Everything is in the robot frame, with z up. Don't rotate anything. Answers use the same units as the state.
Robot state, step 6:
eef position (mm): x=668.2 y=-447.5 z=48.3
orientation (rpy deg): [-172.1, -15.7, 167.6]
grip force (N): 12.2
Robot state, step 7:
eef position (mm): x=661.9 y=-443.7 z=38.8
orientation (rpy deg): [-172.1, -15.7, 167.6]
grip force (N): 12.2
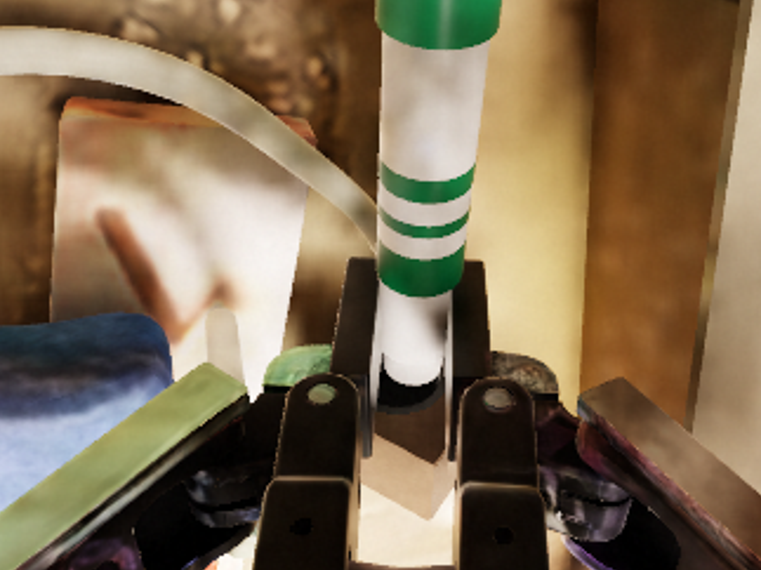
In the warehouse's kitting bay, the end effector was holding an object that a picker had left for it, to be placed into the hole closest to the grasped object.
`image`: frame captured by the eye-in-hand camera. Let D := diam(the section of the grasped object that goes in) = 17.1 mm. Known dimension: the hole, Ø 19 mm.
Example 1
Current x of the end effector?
661.9 mm
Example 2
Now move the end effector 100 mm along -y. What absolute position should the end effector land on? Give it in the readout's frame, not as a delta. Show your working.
Now at x=661.9 y=-443.7 z=38.8
Move by x=0.0 y=-100.0 z=0.0
x: 661.9 + 0.0 = 661.9
y: -443.7 - 100.0 = -543.7
z: 38.8 + 0.0 = 38.8
So: x=661.9 y=-543.7 z=38.8
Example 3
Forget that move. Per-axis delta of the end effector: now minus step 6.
x=-6.3 y=3.8 z=-9.5
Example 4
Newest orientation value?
[-172.1, -15.7, 167.6]
